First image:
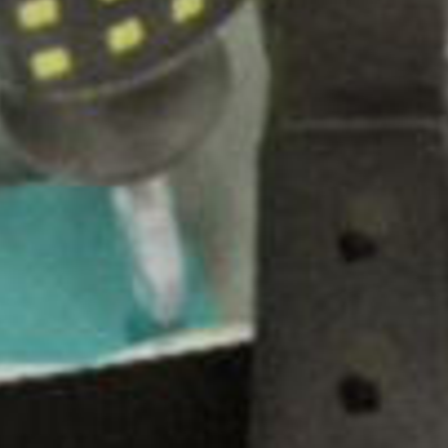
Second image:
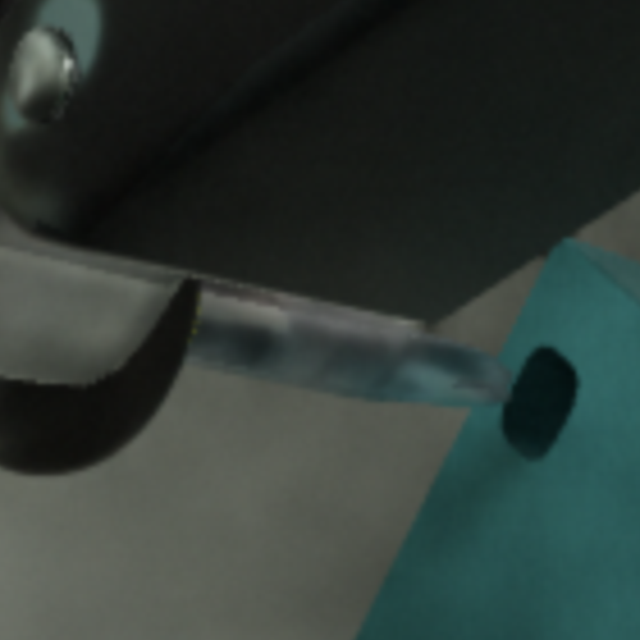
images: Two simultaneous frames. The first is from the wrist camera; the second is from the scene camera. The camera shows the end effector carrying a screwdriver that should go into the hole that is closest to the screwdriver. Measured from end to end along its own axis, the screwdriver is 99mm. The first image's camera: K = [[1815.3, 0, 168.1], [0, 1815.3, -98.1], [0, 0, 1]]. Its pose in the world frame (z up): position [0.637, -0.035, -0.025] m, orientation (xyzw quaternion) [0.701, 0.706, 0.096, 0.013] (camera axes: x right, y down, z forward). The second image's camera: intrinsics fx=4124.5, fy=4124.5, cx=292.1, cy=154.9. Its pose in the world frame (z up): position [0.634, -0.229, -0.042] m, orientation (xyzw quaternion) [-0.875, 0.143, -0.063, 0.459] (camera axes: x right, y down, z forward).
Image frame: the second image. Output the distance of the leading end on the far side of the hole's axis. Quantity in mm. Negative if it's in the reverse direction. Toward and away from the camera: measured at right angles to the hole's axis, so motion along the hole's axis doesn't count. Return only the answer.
0.7
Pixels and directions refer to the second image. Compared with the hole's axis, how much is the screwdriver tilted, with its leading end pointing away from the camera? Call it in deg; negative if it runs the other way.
11
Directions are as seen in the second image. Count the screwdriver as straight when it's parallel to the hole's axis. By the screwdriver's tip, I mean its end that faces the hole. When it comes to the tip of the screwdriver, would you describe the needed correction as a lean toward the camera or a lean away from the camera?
Toward
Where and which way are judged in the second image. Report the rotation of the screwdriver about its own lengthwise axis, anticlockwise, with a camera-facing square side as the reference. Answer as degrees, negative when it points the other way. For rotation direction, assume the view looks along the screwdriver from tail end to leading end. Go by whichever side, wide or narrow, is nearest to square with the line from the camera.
4
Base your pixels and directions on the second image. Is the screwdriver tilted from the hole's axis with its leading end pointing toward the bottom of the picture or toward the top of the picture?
Up
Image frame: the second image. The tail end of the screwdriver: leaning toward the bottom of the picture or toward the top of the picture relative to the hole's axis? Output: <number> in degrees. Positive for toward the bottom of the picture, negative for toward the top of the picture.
4
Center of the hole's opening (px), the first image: (158, 333)
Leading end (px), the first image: (167, 317)
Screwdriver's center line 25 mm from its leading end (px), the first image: (137, 187)
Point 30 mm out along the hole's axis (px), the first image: (179, 168)
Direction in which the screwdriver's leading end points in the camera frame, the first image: [0.13, 0.71, 0.69]
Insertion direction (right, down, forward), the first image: [-0.08, 0.74, 0.66]
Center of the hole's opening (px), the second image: (539, 402)
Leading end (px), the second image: (501, 386)
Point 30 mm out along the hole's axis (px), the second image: (197, 289)
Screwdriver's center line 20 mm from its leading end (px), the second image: (302, 341)
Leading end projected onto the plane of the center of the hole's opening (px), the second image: (535, 397)
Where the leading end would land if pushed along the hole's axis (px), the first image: (165, 333)
